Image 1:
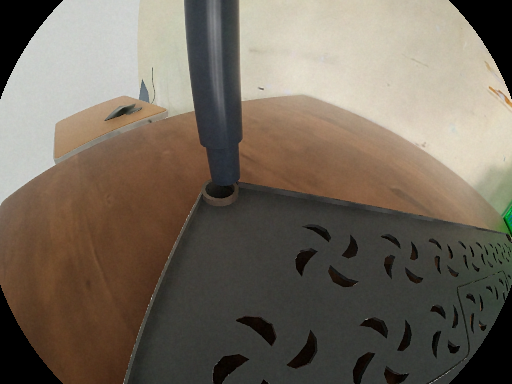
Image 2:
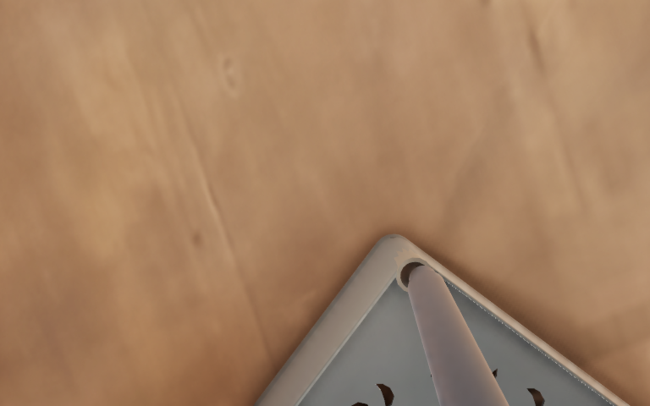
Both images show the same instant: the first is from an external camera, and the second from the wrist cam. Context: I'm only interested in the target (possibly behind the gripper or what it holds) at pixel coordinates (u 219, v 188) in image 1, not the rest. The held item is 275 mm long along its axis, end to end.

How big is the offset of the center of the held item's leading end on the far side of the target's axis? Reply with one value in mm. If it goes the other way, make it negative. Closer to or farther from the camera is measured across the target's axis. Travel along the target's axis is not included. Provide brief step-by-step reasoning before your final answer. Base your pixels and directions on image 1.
Image 1: leading end at [225, 175], target at [219, 188]
Image 2: leading end at [423, 279], target at [414, 275]
Let g be the gap along the axis, d the offset away from image 1's camera, and s the offset to the right in image 1
s ≈ 2.5 mm
In image 1 it looks 5.2 mm out along the axis: 0.76 g + 0.65 d - 0.01 s = 5.2
In image 2 it looks 1.6 mm across the axis (right is positive): 0.9 d + 0.43 s = 1.6
Solving: g = 6.4 mm, d = 0.6 mm
Answer: 0.6
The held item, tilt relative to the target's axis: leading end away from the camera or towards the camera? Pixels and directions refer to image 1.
Away
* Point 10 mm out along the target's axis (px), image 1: [219, 169]
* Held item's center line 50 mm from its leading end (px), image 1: [213, 48]
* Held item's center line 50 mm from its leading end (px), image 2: [434, 307]
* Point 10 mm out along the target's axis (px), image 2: [419, 280]
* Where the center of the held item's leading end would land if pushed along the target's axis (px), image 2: [420, 276]
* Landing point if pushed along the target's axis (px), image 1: [225, 187]
